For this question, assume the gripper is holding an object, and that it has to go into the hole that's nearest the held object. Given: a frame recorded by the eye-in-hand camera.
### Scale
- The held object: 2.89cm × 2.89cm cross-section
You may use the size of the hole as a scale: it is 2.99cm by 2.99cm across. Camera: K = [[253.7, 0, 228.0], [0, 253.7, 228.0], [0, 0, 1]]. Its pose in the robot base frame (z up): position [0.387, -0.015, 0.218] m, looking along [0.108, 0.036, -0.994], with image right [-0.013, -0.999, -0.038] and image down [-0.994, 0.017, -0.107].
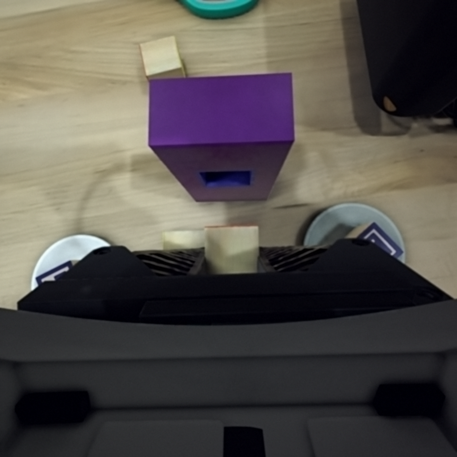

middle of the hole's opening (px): (226, 179)
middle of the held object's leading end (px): (231, 227)
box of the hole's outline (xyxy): [198, 170, 252, 186]
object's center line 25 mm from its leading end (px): (232, 270)
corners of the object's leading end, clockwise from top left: (204, 226), (258, 224), (253, 229), (208, 230)
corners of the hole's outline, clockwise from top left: (198, 172), (252, 170), (250, 185), (206, 186)
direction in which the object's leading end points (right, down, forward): [-0.03, -1.00, 0.09]
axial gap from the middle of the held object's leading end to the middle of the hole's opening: 30.7 mm
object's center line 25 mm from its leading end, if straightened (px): (231, 270)
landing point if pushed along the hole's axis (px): (230, 177)
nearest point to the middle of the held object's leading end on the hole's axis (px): (227, 228)
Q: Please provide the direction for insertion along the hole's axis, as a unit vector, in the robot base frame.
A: [1.00, 0.00, 0.00]
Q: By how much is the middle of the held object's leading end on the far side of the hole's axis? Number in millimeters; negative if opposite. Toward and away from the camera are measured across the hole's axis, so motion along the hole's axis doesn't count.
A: -3.3
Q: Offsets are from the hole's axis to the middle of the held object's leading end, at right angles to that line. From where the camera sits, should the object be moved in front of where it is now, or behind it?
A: behind
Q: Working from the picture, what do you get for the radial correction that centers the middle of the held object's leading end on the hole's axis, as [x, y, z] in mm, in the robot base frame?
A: [0.0, 2.4, -3.2]
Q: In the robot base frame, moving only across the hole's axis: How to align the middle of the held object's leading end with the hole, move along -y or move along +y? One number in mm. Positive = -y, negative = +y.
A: -2.4
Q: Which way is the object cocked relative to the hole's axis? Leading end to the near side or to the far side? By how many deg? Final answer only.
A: near side, 1 degree
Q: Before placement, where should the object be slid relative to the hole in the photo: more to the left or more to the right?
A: It should be slid more to the left.
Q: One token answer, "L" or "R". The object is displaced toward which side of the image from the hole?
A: R
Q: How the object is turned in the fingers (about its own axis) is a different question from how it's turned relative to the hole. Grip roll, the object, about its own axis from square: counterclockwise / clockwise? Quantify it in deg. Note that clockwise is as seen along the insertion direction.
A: clockwise, 1 degree
